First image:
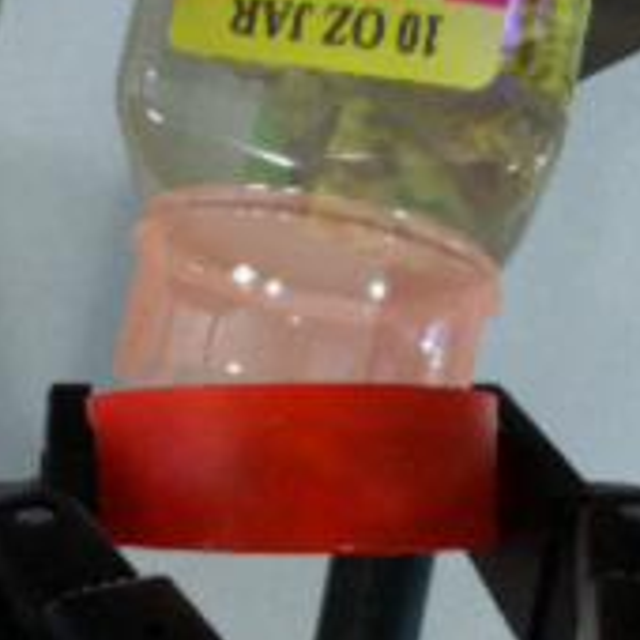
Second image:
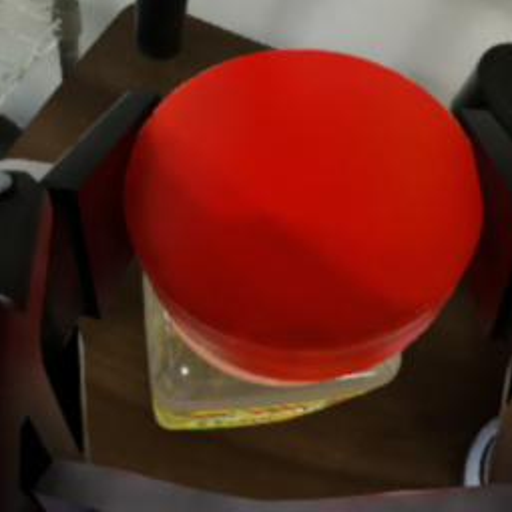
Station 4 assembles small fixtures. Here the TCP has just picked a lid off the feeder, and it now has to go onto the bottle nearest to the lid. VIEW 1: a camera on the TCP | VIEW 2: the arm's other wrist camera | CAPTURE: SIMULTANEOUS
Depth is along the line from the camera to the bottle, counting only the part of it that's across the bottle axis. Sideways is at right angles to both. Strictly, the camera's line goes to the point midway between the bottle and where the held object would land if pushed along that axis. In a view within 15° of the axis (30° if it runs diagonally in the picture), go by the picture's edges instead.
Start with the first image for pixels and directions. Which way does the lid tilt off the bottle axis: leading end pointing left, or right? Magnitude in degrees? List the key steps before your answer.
Leading end at [285, 398]
20 mm back along its center line: [286, 544]
If it were straight, that would be at [255, 541]
The difference has a component of 31.3 px right
At about 7.44 px/mm, that's 31.3 / 7.44 = 4.2 mm
Its back end leans asin(4.2 / 20) = 12° that way, so its leading end points left
So: Left, 12 degrees
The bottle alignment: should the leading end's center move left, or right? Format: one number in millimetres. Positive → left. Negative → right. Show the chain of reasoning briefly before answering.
Leading end at [285, 398], bottle at [308, 280]
Gap along the axis ≈ 17.3 mm
Pushed straight on, it lands at [310, 279]
Its miss has a component of 1.5 px right
Scale that way ≈ 7.2 px/mm
Offset = 1.5 / 7.2 = 0.2 mm
So: 0.2
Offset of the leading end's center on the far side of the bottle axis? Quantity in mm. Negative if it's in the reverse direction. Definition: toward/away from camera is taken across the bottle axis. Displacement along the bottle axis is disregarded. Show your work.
The first image: leading end at [285, 398], bottle at [308, 280]
The second image: leading end at [301, 230], bottle at [281, 262]
Let g be the gap along the axis, d the offset away from the first image's camera, and s the offset to the right in the first image
s ≈ 0.2 mm
In the first image it looks 16.6 mm out along the axis: 0.97 g + 0.24 d = 16.6
In the second image it looks 6.6 mm out along the axis: 0.42 g + 0.77 d - 0.49 s = 6.6
Solving: g = 17.3 mm, d = -0.7 mm
So: -0.7
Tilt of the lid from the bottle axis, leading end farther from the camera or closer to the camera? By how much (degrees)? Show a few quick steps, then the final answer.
If it were straight, the lid would be seen about 82° from end-on
It's seen about 86° from end-on
Its back end leans 86 - 82 = 4° farther from the camera, so its leading end points closer to the camera
So: Closer, 4 degrees
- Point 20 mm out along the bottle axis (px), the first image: [279, 418]
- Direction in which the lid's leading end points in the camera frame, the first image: [0.00, -1.00, 0.09]
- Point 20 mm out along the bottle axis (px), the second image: [306, 221]
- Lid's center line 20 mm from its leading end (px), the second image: [305, 167]
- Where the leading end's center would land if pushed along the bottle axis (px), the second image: [281, 264]
